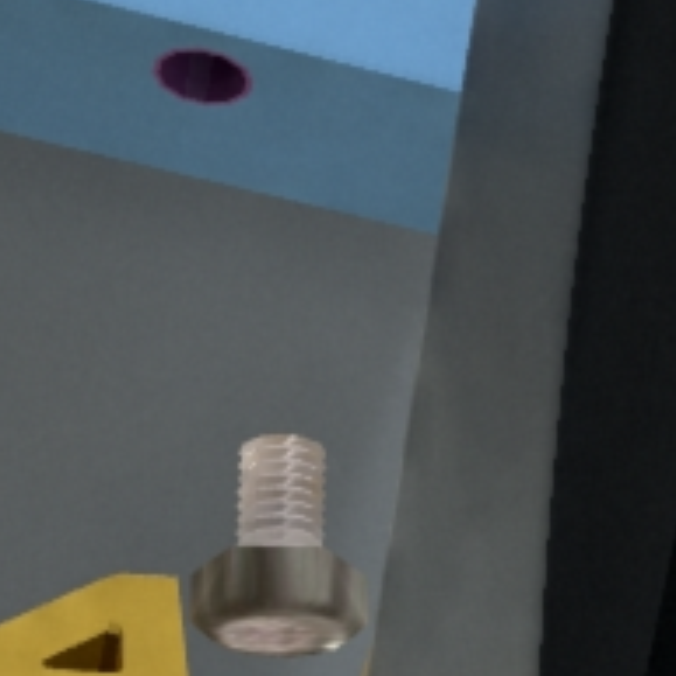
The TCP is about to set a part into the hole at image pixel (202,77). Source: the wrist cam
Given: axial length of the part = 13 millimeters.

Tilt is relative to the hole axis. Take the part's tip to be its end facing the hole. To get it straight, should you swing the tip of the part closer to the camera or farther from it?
closer

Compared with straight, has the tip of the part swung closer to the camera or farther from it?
farther

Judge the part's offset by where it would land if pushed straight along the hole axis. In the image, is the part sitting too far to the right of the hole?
Yes

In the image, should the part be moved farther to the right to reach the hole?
No

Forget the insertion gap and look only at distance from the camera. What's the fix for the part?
Move it away from the camera.

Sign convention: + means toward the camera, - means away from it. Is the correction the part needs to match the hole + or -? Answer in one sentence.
The correction is -.

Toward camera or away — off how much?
1 mm toward the camera.

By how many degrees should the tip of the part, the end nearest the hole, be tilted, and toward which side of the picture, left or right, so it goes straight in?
6° to the right

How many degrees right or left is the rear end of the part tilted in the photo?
6° right.
